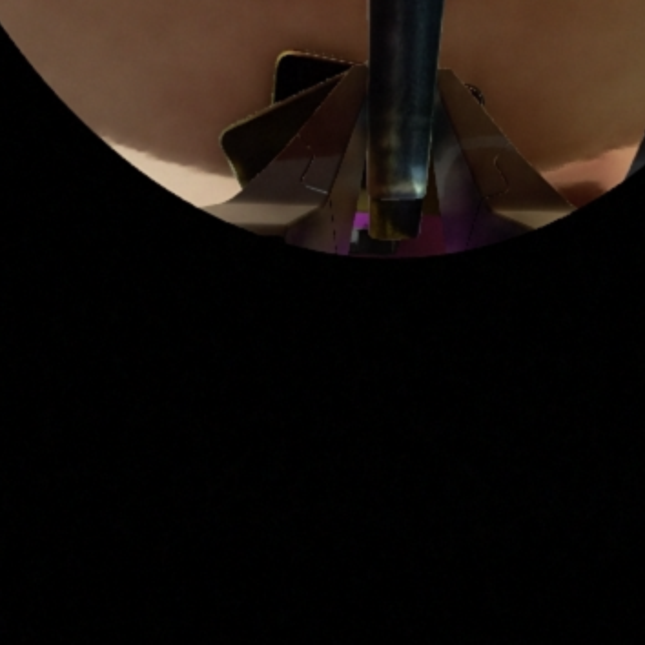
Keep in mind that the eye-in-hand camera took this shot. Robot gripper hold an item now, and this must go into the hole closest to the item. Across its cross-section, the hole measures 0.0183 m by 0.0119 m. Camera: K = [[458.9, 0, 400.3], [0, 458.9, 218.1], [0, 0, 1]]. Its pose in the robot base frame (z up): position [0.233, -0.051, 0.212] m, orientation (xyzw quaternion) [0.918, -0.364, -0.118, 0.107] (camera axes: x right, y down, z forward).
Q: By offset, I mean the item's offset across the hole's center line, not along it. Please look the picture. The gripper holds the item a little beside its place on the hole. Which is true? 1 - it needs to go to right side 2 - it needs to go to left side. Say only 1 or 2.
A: 2
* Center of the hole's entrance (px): (367, 241)
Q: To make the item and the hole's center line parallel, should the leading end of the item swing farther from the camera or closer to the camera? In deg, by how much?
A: 1.4 deg farther
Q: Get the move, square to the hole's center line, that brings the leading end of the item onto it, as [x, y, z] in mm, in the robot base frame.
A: [-5.6, 7.1, -0.6]
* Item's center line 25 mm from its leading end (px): (397, 165)
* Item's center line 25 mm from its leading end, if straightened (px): (396, 166)
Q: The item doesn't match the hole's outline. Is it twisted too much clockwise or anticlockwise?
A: anticlockwise
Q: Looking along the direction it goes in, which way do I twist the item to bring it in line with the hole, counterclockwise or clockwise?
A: Twist it 4.8° clockwise.
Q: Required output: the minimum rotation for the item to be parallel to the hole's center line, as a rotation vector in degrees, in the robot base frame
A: [1, -1, 0]
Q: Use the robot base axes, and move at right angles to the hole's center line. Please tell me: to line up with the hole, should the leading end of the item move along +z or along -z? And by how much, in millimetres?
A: 0.6 mm -z
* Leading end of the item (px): (393, 231)
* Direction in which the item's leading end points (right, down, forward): [-0.05, 0.78, 0.62]
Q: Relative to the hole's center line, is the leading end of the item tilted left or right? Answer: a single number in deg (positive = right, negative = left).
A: -0.5
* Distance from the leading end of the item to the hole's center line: 9.0 mm
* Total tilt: 1.5 deg
